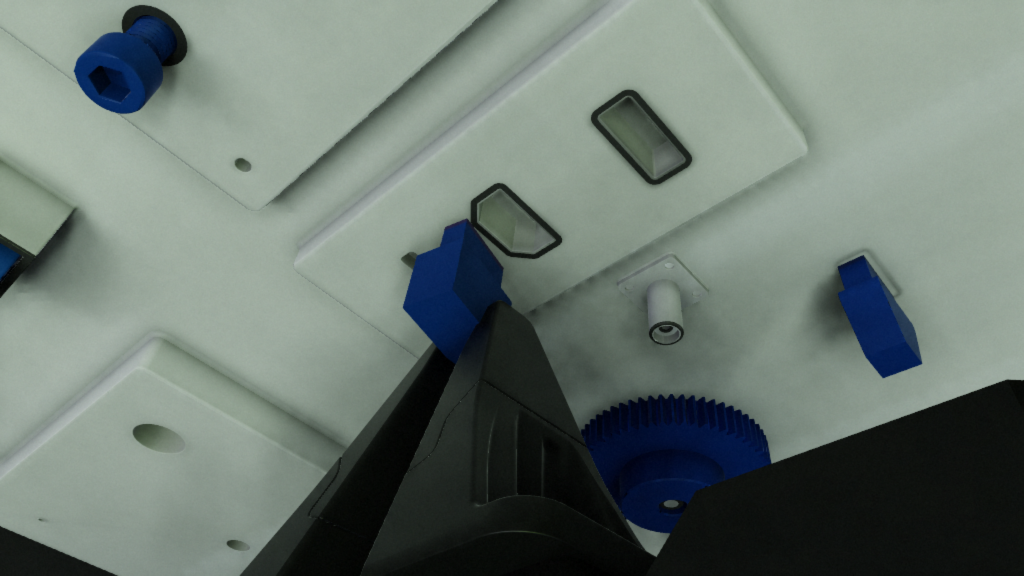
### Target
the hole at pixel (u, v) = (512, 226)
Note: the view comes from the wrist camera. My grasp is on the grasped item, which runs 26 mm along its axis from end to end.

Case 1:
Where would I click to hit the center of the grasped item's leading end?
(471, 249)
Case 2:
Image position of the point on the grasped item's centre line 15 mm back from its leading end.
(462, 294)
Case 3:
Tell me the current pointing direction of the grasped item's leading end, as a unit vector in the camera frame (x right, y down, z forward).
[0.09, -0.69, 0.72]
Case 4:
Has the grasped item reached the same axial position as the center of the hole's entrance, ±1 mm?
No
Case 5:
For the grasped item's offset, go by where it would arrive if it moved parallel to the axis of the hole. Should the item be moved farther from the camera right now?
No
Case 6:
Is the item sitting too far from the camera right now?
Yes
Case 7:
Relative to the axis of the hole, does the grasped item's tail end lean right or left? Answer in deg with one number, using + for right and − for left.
0
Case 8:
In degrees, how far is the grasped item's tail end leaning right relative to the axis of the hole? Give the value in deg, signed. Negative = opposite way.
0
